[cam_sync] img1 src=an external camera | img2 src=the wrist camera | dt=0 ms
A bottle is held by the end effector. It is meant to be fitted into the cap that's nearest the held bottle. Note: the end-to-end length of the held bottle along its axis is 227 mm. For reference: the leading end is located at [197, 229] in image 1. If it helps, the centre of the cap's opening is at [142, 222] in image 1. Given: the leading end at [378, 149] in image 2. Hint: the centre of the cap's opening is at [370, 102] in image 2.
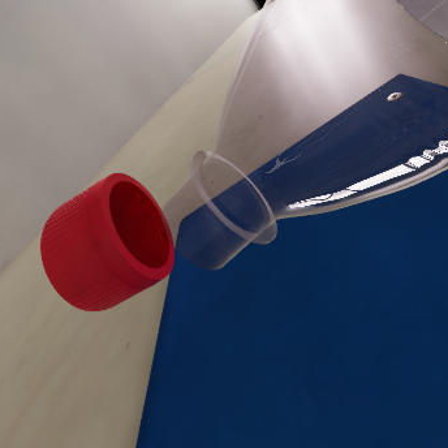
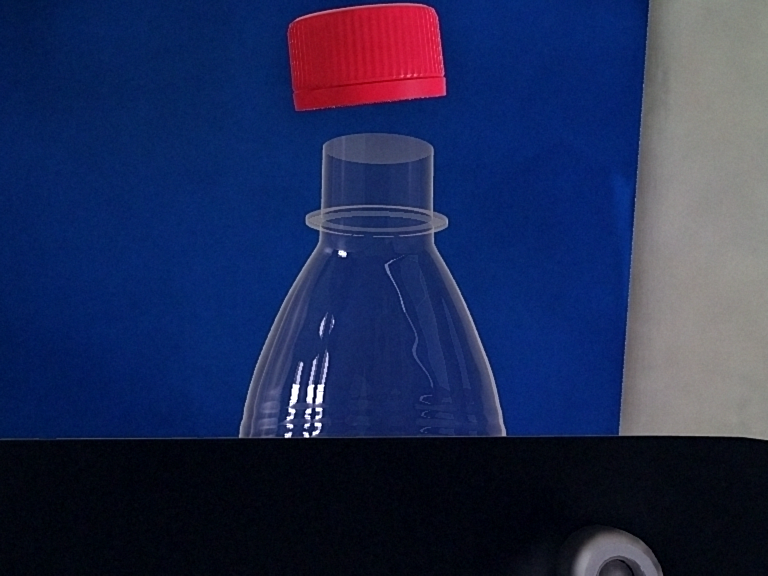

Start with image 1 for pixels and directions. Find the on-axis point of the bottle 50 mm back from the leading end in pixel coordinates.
[322, 109]

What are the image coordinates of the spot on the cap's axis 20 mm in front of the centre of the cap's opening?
[204, 185]

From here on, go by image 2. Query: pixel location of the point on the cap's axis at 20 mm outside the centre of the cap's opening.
[380, 197]

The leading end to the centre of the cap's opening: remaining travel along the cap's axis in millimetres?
10.4 mm

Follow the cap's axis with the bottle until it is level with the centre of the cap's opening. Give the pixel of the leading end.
[373, 102]

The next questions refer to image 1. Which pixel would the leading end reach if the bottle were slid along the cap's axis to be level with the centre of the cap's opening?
[167, 247]

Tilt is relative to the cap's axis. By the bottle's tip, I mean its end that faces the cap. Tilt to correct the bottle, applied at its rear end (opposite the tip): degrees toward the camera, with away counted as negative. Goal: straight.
-16°

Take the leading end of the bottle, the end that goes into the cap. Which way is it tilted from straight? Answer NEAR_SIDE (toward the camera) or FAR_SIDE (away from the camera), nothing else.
FAR_SIDE

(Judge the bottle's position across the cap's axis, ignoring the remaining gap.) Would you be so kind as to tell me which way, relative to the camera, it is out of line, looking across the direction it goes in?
Away from the camera

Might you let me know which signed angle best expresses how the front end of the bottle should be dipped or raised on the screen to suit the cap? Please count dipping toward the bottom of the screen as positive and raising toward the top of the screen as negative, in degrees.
-13°

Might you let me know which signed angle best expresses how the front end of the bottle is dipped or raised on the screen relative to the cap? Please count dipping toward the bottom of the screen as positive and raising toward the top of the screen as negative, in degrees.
+13°
